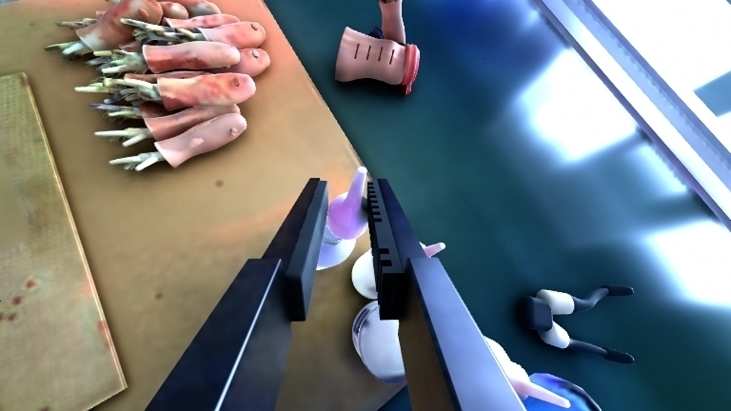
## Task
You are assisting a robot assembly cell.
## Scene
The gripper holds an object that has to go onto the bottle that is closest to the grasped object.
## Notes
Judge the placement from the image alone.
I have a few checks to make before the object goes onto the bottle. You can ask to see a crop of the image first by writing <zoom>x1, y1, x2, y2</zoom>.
<zoom>270, 110, 420, 260</zoom>
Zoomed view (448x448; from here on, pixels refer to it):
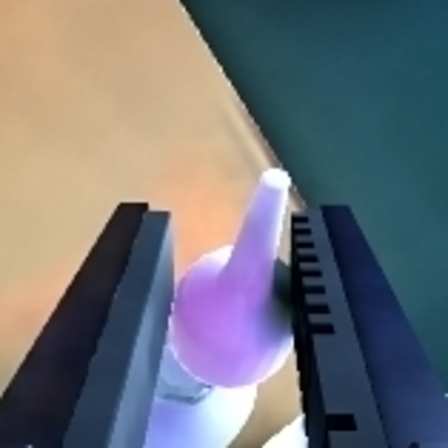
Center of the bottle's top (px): (183, 359)
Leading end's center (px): (229, 334)
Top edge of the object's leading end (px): (229, 281)
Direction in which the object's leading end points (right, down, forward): [-0.18, 0.50, 0.85]
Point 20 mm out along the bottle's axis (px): (193, 330)
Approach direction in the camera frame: [-0.19, 0.30, 0.93]

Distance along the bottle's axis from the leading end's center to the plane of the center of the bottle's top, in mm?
Unclear from nearly end-on: probably 20 to 34 mm. A side view would help.
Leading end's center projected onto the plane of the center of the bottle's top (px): (210, 369)
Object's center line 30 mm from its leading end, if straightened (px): (267, 263)

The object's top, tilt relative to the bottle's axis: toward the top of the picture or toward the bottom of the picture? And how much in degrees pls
Up, 13°

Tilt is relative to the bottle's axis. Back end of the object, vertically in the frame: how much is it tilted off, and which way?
13°, up

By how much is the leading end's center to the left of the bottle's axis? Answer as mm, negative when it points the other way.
-4.6

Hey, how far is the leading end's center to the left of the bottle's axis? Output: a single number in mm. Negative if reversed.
-4.6

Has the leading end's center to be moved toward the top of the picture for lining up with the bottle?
Yes

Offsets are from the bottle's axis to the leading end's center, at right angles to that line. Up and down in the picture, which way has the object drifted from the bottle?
Down

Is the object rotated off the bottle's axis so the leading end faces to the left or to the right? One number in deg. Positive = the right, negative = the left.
+1
